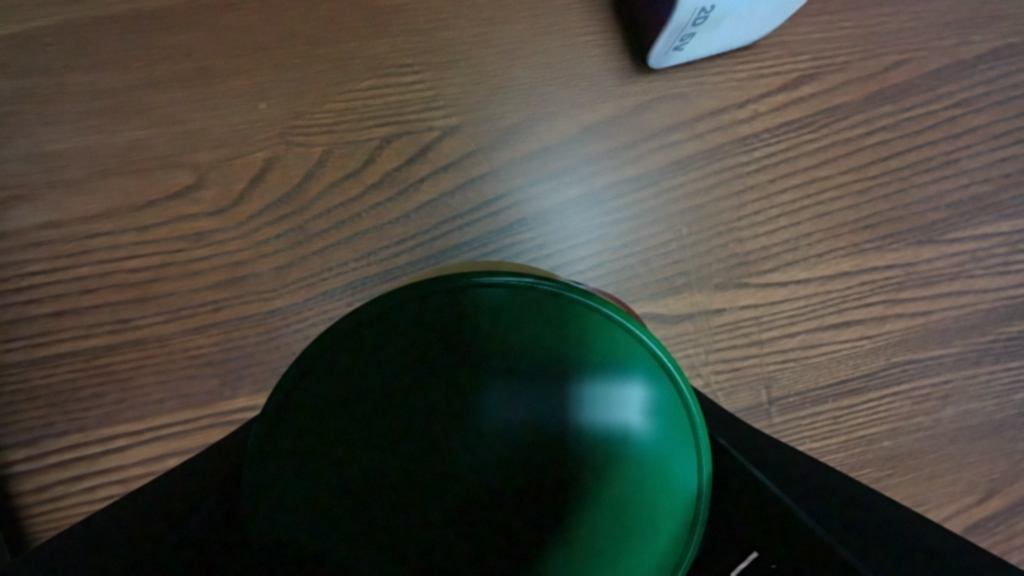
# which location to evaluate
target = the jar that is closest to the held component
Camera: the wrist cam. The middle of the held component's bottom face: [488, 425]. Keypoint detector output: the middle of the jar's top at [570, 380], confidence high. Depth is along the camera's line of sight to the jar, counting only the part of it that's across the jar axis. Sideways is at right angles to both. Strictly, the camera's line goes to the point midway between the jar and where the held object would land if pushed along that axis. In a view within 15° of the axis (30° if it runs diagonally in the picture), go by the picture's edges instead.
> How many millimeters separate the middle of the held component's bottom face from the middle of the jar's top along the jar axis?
32.4 mm
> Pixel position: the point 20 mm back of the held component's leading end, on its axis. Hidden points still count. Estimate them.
[490, 503]
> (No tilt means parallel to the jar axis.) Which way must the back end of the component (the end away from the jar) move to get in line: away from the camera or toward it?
Toward it
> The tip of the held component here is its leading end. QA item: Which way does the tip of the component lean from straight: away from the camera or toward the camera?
The tip leans 8° toward the camera.
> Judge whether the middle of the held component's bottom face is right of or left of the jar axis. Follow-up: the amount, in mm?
Left, 22.4 mm
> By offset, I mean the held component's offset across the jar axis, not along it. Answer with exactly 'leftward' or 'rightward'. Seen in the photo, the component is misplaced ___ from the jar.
leftward
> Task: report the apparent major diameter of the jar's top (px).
196 px
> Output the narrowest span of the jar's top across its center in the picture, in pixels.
187 px
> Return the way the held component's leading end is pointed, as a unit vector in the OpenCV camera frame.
[-0.09, -0.12, 0.99]
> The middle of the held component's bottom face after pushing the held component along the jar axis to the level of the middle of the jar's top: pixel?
[485, 385]
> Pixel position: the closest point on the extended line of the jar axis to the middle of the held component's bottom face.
[613, 417]
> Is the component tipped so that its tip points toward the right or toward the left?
Its tip points toward the right.
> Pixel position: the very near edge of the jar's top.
[519, 297]
